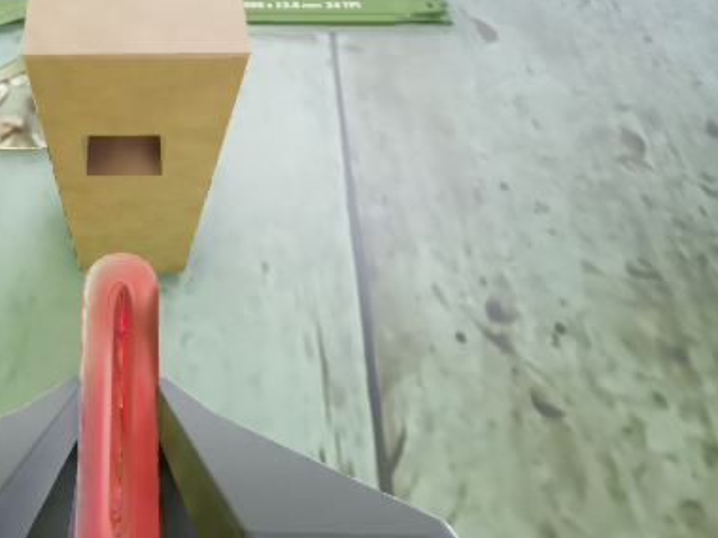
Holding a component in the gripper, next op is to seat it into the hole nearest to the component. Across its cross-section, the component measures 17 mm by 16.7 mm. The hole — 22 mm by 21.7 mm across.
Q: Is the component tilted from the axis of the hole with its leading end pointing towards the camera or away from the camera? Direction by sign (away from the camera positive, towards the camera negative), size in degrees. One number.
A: -8
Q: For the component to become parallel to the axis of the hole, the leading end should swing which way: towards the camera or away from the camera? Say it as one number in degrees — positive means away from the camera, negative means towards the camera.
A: 8
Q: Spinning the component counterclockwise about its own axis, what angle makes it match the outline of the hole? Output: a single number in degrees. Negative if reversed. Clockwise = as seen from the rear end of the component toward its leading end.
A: -3
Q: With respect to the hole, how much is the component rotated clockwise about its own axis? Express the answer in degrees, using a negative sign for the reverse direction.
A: -3
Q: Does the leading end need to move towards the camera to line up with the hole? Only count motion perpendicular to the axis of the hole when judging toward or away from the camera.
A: No
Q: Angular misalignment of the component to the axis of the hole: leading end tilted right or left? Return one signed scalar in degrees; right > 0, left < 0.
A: 1
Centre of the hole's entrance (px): (123, 156)
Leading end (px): (123, 259)
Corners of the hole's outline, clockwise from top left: (80, 135), (166, 135), (161, 175), (86, 176)
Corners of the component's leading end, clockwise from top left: (99, 251), (142, 252), (144, 265), (106, 265)
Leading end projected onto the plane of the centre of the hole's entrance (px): (123, 153)
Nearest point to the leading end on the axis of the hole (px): (124, 261)
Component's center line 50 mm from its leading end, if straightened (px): (123, 503)
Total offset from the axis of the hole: 1.6 mm
